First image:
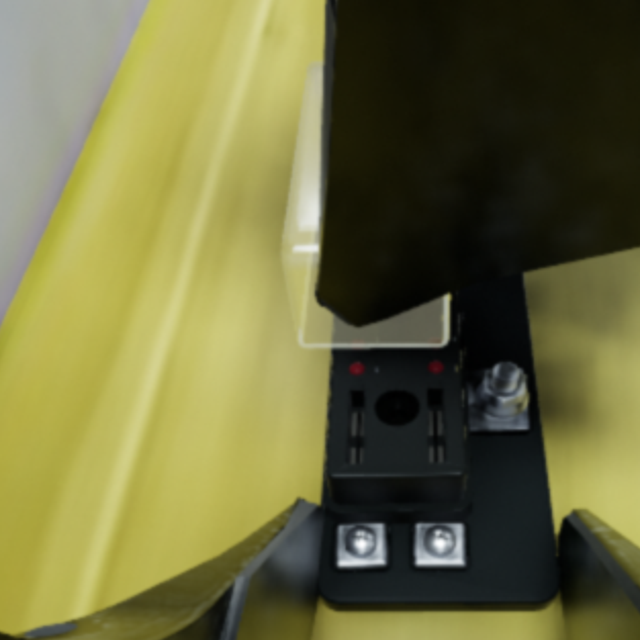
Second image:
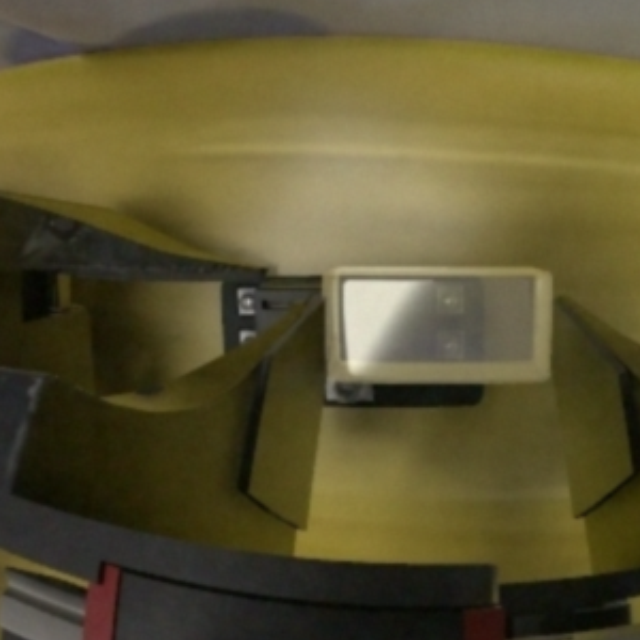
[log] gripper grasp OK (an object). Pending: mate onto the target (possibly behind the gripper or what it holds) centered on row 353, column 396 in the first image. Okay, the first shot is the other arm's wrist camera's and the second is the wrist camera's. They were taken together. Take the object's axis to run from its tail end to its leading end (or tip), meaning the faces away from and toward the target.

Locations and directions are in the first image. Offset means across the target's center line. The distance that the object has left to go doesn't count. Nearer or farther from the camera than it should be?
farther

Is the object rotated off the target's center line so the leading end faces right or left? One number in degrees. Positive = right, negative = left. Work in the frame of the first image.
0

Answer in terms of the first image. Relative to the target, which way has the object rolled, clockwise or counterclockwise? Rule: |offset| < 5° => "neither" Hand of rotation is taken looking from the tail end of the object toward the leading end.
neither

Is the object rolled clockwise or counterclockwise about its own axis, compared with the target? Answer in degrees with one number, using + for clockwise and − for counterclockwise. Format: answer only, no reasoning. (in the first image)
+1

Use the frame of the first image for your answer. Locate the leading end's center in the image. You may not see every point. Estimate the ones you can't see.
[377, 239]

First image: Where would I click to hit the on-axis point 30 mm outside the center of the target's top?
[390, 244]

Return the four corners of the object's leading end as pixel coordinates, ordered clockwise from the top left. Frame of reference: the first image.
[320, 151], [444, 148], [449, 347], [297, 348]

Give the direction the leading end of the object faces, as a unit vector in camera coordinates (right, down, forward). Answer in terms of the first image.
[0.05, 0.49, 0.87]

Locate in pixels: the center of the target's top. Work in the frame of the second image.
[339, 329]

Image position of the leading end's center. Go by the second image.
[436, 317]

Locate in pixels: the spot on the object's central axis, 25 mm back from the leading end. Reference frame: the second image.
[437, 329]

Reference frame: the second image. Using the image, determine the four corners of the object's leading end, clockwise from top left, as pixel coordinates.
[335, 267], [537, 267], [535, 364], [336, 364]

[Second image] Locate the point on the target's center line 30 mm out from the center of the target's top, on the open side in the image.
[321, 346]

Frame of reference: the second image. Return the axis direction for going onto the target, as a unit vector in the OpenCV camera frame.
[0.00, -0.01, 1.00]

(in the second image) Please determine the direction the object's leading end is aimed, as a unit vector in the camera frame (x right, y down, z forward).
[0.01, -0.02, 1.00]

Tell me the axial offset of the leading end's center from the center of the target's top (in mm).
3 mm

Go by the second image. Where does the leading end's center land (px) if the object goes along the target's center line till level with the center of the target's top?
[436, 315]

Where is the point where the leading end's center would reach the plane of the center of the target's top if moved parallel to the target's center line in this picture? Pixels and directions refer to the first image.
[378, 249]
